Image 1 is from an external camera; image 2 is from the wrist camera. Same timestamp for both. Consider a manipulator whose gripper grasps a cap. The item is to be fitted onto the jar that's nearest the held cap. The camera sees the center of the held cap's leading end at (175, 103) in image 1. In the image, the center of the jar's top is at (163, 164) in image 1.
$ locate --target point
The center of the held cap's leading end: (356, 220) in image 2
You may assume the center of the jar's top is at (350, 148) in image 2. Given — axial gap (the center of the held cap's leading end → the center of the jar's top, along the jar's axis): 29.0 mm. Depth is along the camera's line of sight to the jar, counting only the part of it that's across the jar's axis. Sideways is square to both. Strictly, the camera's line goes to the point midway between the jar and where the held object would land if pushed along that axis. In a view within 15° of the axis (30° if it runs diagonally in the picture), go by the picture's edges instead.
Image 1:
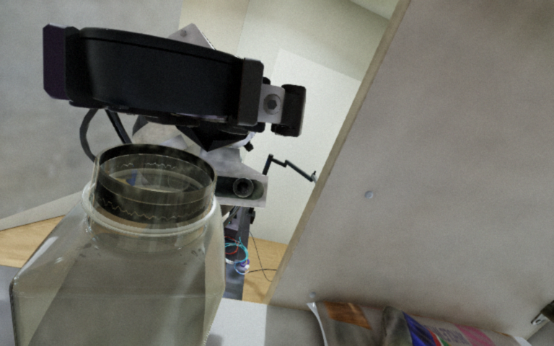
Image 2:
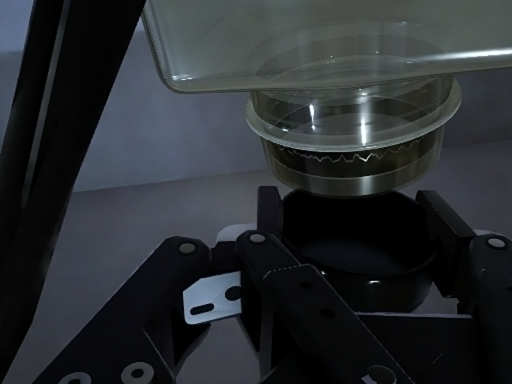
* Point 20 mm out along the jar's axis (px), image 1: (170, 122)
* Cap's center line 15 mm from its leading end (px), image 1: (176, 61)
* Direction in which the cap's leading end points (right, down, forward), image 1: [-0.15, 0.93, 0.33]
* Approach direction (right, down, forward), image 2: [-0.16, -0.81, -0.56]
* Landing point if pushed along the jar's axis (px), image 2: (353, 144)
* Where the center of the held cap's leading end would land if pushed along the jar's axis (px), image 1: (164, 167)
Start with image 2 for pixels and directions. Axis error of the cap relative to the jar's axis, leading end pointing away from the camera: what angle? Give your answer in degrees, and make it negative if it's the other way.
5
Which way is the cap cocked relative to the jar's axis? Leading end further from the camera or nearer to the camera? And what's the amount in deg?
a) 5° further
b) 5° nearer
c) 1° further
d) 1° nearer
a
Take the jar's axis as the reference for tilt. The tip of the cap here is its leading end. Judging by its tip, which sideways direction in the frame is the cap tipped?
Right
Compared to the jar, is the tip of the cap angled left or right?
Right.
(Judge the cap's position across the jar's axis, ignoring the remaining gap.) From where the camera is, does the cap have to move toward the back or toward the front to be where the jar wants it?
front
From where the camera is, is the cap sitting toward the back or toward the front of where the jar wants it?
back
